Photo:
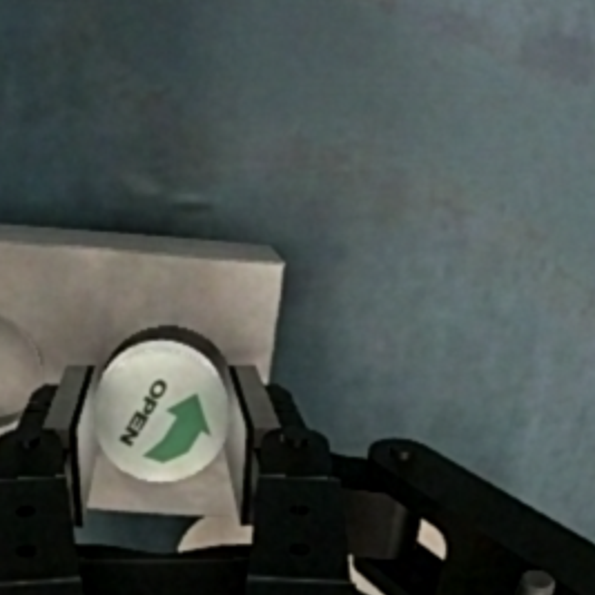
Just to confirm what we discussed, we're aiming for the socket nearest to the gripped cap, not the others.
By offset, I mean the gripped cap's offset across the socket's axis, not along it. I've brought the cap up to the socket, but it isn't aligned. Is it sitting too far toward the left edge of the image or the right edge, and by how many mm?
The left edge, 1.6 mm
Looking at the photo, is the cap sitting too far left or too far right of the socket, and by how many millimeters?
Too far left, 1.6 mm
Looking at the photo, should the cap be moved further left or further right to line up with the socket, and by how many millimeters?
Further right, 1.6 mm
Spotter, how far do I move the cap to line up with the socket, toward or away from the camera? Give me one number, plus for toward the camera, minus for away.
-2.7 mm
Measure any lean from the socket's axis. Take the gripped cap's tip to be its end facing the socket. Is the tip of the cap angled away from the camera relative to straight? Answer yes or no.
yes
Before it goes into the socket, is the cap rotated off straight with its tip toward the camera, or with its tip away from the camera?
It's rotated with its tip away from the camera.
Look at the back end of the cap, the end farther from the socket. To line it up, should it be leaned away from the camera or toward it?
Away
